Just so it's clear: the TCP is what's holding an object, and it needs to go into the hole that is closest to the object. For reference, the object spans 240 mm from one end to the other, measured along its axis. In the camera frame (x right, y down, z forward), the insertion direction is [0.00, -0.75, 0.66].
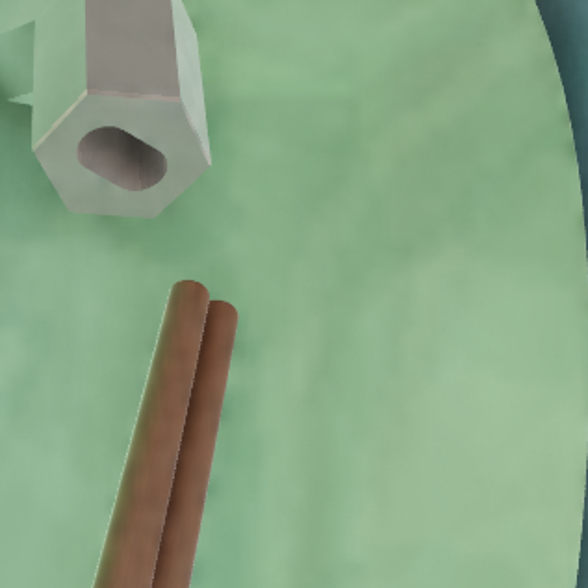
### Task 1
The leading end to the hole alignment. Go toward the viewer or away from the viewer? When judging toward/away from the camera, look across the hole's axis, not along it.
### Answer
Toward

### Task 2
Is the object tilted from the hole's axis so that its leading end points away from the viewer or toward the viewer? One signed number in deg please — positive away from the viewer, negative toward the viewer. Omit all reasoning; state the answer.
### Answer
-1

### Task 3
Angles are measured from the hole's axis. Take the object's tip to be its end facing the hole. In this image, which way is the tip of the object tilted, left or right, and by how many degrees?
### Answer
Right, 14 degrees
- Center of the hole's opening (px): [122, 159]
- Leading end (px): [205, 300]
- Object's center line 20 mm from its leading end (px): [168, 467]
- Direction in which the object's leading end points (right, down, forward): [0.23, -0.76, 0.60]
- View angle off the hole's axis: 41 degrees
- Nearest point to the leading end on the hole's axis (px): [126, 266]
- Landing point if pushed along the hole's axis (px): [194, 193]
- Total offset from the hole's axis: 9.2 mm
